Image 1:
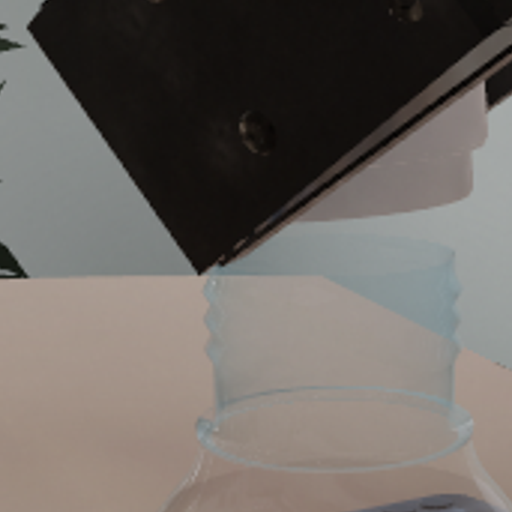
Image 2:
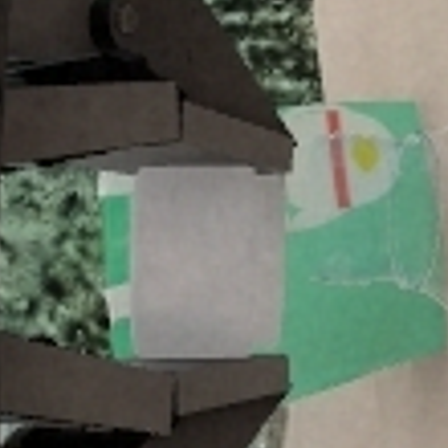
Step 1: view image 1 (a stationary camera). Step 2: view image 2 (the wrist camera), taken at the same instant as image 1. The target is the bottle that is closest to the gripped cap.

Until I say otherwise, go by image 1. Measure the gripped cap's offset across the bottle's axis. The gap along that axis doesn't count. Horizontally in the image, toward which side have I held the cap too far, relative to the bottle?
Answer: The left.
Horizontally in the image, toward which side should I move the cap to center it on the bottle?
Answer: The right.
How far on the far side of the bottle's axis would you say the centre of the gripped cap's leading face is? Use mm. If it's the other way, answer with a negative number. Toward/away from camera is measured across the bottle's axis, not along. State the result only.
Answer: -9.5
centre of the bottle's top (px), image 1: (333, 274)
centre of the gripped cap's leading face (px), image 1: (322, 202)
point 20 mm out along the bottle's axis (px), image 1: (331, 78)
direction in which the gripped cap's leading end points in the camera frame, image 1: [0.06, 0.98, 0.19]
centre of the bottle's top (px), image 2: (325, 208)
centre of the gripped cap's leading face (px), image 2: (276, 261)
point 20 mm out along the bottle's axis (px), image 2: (212, 206)
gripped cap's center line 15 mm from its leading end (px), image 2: (189, 261)
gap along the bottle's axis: 8.9 mm
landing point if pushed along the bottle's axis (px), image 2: (326, 261)
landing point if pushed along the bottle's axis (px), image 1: (323, 292)
